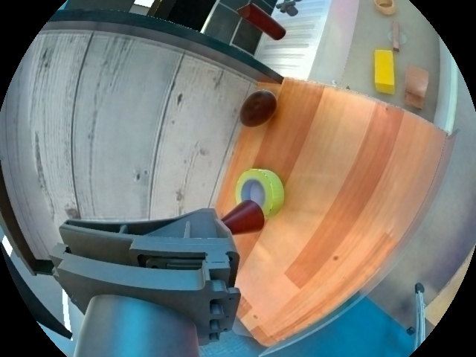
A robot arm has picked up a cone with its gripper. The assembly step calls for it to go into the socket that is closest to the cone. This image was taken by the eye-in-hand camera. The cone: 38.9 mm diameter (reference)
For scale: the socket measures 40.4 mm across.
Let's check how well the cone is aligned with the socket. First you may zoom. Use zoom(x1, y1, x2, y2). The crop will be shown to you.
zoom(200, 160, 320, 280)
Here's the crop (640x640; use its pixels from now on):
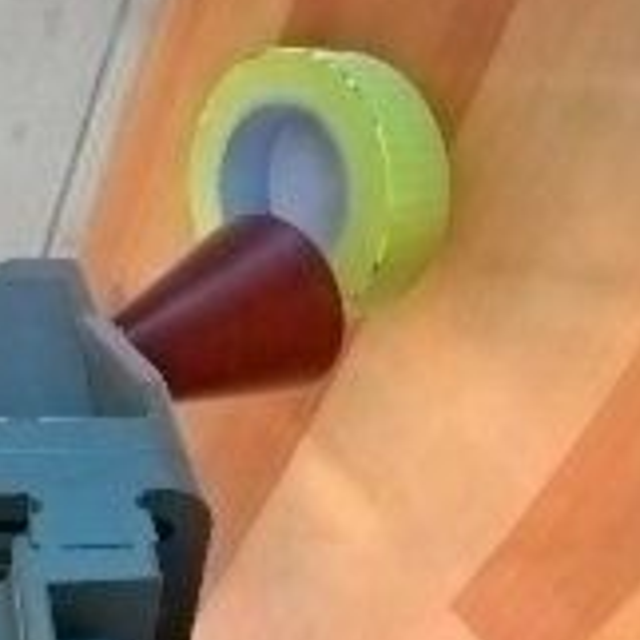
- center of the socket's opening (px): [278, 189]
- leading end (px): [270, 302]
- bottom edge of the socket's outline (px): [289, 277]
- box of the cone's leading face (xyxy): [202, 211, 347, 390]
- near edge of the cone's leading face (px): [344, 296]
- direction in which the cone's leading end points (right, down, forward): [0.69, -0.12, 0.71]
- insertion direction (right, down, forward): [0.76, 0.02, 0.65]
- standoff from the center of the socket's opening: 16.6 mm
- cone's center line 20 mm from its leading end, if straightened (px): [196, 316]
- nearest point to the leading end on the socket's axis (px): [223, 193]
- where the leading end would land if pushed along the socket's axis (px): [324, 292]

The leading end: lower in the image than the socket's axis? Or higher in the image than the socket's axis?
lower

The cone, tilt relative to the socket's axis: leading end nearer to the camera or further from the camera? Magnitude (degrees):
3.2° further

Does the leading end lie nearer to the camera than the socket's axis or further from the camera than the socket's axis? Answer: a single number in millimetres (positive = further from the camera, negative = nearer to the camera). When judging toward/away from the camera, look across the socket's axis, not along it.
-10.1

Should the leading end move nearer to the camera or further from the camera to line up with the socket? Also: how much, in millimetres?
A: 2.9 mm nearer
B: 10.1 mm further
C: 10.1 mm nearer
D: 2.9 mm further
B

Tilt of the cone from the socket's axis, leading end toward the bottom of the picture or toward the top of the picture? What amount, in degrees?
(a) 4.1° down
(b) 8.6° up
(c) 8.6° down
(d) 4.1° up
b

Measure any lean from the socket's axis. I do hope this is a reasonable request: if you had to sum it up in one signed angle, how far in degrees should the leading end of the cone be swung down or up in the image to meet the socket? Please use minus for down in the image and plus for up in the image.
-8.6°

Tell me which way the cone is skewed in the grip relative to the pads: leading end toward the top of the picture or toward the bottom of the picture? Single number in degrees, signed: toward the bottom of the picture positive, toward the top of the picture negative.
0.1
